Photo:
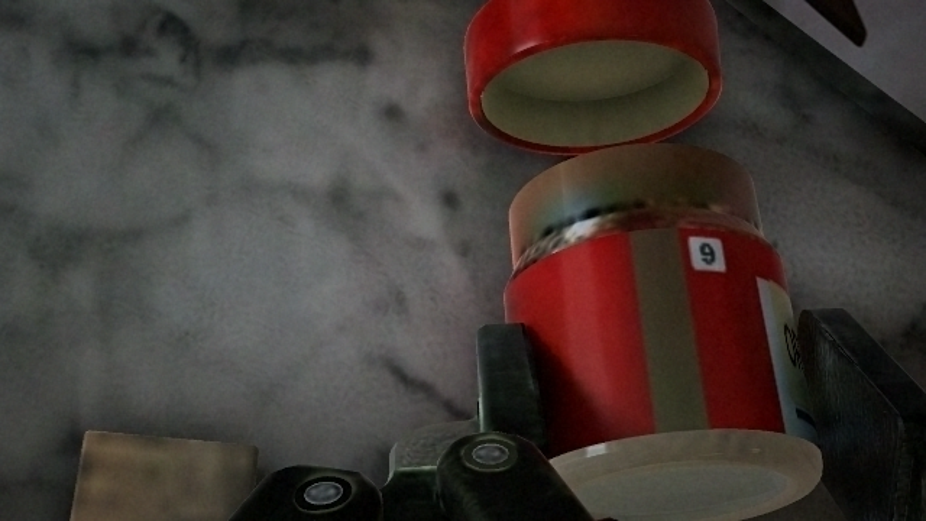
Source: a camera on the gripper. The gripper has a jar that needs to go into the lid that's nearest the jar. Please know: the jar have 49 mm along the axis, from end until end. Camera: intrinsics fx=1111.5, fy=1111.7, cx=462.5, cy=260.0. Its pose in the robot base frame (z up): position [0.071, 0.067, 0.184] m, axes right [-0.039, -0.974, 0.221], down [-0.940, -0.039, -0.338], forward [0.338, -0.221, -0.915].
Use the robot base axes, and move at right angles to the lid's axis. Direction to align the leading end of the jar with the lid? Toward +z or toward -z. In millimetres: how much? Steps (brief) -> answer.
Move to the right ≈ -4.3 mm, along [0.00, -0.93, 0.38]
Move away from the viewer ≈ 0.6 mm, along [0.00, -0.38, -0.93]
z: -4.3 × 0.38 + 0.6 × -0.93 = -2.2 mm
=> -z, 2.2 mm
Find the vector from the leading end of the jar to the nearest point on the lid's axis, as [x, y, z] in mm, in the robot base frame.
[0.0, 3.8, -2.1]
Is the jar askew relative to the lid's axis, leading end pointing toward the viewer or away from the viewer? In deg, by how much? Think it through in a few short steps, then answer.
Leading end at [630, 207]
30 mm back along its center line: [654, 378]
If it were straight, that would be at [647, 384]
The difference has a component of 4.4 px toward the viewer
At about 1.47 px/mm, that's 4.4 / 1.47 = 3.0 mm
Its tail end leans asin(3.0 / 30) = 6° that way, so its leading end points away from the viewer
=> away, 6°
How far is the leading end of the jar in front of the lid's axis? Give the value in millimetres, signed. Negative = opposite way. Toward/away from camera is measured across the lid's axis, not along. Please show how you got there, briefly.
Leading end at [630, 207], lid at [594, 101]
Gap along the axis ≈ 20.6 mm
Pushed straight in, it lands at [619, 97]
Its miss has a component of 1.5 px toward the viewer
Scale that way ≈ 2.71 px/mm
Offset = 1.5 / 2.71 = 0.6 mm
=> 0.6
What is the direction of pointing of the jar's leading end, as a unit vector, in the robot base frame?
[0.99, -0.01, -0.11]
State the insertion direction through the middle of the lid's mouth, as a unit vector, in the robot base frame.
[1.00, 0.00, 0.00]
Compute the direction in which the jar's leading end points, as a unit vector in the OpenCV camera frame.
[-0.06, -0.90, 0.44]
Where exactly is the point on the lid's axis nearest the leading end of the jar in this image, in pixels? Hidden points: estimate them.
[604, 211]
